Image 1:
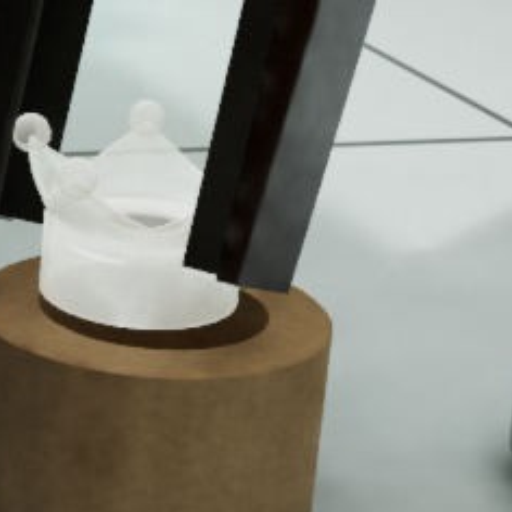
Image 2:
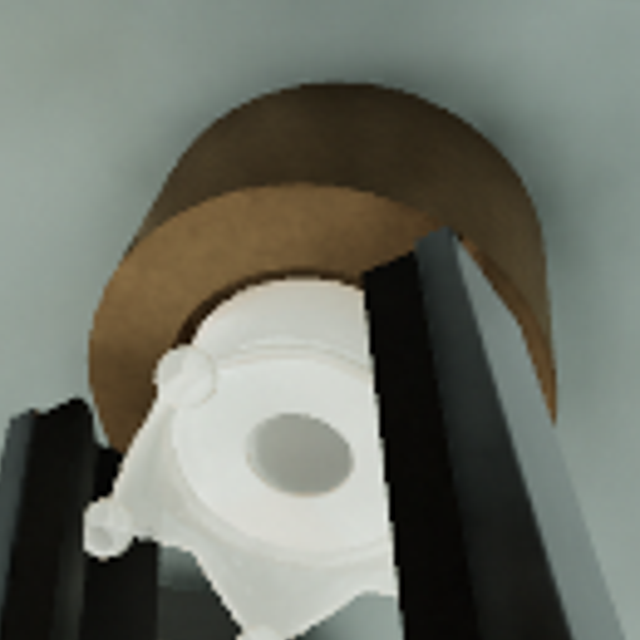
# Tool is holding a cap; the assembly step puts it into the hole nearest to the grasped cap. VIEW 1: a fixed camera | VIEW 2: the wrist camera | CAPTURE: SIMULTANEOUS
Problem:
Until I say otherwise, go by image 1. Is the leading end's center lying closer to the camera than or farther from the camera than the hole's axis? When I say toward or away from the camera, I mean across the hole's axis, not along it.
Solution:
closer
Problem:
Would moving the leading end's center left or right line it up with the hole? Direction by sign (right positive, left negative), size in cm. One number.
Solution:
0.32
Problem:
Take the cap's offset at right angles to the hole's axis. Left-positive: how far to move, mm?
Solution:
-3.2 mm
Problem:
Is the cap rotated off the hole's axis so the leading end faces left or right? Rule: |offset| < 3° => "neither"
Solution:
neither
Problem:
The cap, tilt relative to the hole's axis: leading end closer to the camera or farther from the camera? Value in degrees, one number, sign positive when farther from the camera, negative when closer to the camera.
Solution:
0
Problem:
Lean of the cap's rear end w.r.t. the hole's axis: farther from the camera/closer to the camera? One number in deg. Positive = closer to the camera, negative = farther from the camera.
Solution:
0
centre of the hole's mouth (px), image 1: (154, 307)
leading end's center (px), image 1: (138, 293)
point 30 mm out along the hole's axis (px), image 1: (166, 160)
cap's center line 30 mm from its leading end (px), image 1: (151, 145)
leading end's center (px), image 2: (314, 392)
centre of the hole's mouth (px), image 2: (312, 399)
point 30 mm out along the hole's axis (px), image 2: (282, 536)
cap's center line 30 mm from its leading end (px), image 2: (280, 531)
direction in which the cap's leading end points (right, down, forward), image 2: [0.21, -0.48, 0.85]
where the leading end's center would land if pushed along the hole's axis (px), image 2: (316, 381)
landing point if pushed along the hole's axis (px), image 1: (137, 307)
